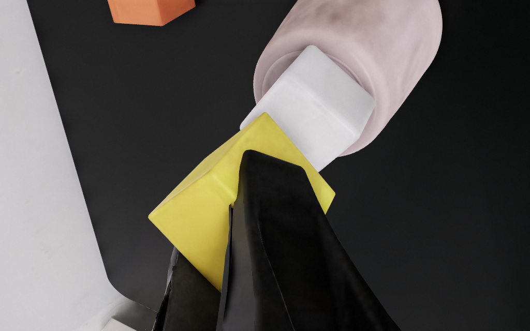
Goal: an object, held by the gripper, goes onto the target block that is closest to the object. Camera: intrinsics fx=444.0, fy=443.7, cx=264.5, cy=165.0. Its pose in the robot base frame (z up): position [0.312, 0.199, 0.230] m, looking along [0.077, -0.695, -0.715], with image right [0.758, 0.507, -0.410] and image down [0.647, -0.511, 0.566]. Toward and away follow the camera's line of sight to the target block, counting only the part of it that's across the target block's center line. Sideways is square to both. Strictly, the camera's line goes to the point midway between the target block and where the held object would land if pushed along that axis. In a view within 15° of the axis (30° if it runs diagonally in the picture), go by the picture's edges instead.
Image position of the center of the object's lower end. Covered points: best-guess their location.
(268, 174)

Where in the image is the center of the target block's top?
(293, 134)

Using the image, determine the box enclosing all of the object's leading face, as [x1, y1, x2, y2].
[204, 109, 338, 228]

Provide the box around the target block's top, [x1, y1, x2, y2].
[236, 73, 359, 187]

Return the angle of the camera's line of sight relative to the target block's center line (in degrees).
39°

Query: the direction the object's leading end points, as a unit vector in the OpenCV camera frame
[0.41, -0.53, 0.74]

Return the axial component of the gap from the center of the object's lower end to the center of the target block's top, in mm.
14 mm

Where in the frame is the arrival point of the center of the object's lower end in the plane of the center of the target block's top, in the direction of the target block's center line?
(284, 151)

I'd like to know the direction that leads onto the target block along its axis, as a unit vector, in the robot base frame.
[0.00, 0.00, -1.00]

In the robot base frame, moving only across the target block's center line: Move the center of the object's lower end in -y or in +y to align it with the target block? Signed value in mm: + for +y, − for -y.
9

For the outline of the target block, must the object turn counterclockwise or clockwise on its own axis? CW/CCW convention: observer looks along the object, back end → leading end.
Counterclockwise

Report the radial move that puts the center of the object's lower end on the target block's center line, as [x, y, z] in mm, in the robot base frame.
[-1.8, 8.6, 0.0]

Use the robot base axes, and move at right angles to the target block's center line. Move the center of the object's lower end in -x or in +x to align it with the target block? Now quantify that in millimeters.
-x, 2 mm

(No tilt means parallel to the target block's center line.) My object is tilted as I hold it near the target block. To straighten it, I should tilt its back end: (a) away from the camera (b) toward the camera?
a

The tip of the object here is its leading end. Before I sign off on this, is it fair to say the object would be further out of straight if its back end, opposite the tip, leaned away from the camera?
No

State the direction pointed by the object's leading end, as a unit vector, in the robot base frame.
[0.02, -0.03, -1.00]

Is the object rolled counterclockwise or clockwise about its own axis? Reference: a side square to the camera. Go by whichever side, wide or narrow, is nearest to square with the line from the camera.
Clockwise

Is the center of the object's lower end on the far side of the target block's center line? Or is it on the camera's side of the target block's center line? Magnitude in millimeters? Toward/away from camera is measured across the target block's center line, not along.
Far side, 9 mm

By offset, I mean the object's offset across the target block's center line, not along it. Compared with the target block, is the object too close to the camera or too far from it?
Too far

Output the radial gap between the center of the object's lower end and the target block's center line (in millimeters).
9 mm

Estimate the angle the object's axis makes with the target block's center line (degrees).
2°
